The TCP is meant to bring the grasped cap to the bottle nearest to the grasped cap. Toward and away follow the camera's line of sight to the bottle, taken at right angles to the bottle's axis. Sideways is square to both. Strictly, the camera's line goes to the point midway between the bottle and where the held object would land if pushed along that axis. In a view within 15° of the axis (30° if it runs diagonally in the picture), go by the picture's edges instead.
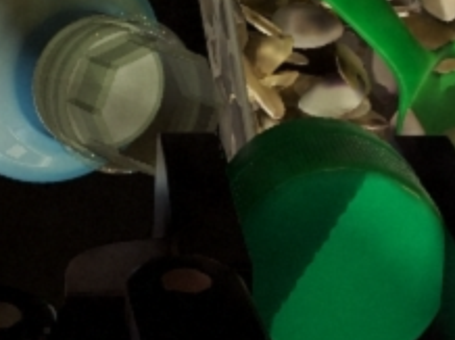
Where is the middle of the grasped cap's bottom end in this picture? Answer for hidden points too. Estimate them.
[311, 213]
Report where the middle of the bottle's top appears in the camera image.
[159, 109]
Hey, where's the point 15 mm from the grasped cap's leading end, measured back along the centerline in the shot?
[335, 260]
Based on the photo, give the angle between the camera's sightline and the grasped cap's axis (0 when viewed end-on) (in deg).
23 deg
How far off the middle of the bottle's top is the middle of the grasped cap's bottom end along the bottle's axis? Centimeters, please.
3.83 cm
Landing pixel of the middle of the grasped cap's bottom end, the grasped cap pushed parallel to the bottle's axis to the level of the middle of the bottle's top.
[200, 159]
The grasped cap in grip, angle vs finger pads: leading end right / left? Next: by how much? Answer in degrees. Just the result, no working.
0 deg
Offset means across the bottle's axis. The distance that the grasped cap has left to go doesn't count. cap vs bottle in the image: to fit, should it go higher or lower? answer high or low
high
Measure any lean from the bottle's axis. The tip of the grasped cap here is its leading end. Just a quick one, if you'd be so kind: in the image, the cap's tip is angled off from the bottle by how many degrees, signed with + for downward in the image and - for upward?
-14°
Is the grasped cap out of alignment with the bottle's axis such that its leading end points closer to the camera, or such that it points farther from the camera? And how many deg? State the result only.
Farther, 11 deg
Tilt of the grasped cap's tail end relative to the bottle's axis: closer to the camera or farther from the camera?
Closer
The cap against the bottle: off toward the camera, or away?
away
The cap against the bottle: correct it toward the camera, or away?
toward the camera
